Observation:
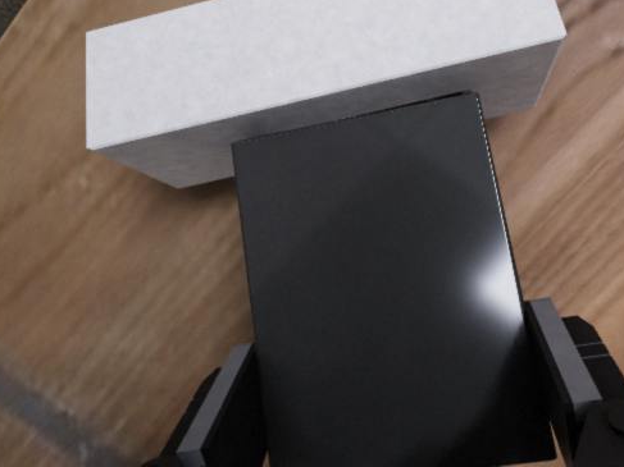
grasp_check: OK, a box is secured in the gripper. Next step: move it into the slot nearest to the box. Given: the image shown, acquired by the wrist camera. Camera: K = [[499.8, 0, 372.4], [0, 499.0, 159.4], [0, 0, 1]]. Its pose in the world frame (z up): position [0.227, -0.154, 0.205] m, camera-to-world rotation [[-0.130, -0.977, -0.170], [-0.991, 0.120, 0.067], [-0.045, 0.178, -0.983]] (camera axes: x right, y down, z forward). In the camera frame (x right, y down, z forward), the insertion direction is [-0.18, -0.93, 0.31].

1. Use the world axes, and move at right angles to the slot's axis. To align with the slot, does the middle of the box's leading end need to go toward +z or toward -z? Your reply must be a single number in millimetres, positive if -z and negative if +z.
+14.1

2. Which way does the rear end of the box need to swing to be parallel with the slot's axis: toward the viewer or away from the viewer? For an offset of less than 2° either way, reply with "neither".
Toward

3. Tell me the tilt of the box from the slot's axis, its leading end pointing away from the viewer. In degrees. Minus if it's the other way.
-8

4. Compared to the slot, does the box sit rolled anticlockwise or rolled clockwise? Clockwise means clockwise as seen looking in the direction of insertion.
Anticlockwise

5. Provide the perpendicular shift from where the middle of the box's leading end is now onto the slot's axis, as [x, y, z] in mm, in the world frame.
[-7.4, 0.7, -14.1]

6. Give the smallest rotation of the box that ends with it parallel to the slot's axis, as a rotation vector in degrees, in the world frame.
[0, 7, 2]

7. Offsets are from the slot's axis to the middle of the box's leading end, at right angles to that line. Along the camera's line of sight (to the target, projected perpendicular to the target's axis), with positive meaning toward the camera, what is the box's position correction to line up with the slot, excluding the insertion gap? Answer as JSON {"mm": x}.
{"mm": -15.9}

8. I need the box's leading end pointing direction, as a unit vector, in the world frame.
[0.94, 0.06, -0.34]
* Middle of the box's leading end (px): (356,122)
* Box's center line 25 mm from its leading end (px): (371,209)
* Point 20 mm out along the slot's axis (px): (370,190)
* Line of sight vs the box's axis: 75°
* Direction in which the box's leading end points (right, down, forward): [-0.17, -0.97, 0.18]
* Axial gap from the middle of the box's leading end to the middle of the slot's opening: 3.9 mm
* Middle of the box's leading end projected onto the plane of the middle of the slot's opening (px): (354,109)
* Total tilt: 8°
